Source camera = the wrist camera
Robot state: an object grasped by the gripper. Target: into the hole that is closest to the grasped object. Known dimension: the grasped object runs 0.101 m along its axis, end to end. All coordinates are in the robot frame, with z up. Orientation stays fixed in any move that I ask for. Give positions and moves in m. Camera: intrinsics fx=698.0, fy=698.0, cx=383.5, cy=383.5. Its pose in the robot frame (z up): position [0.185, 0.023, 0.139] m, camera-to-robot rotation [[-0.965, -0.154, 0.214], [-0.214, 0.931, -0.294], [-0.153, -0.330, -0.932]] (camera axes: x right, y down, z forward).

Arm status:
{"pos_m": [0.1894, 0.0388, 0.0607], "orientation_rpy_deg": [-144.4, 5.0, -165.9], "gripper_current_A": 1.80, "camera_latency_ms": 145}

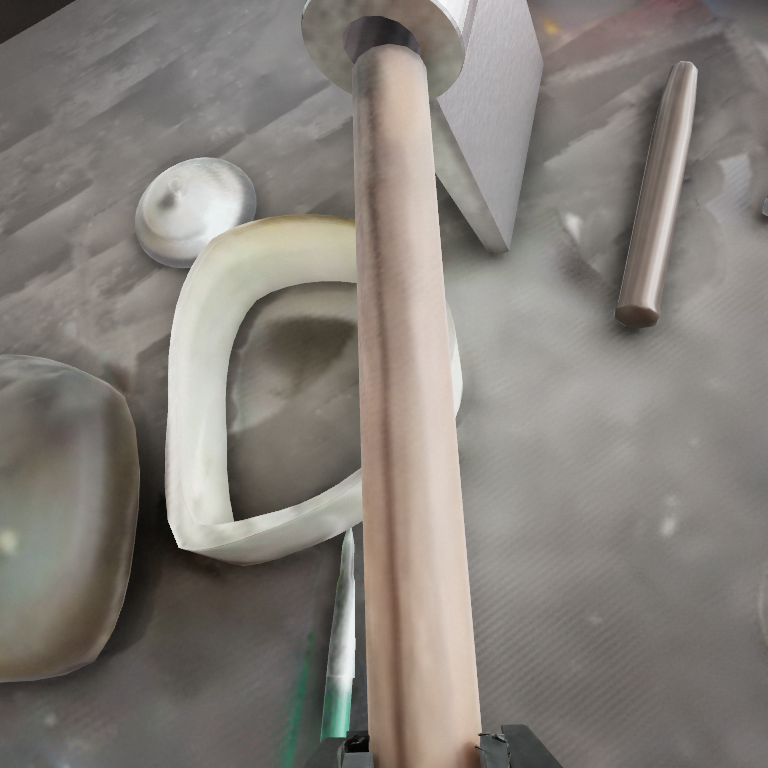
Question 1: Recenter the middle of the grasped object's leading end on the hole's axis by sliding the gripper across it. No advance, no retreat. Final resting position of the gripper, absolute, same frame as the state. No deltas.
[0.1914, 0.0388, 0.0612]
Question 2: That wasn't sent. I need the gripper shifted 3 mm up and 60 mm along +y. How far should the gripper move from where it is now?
[0.0000, 0.0600, 0.0030]
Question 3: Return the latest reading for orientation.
[-144.4, 5.0, -165.9]
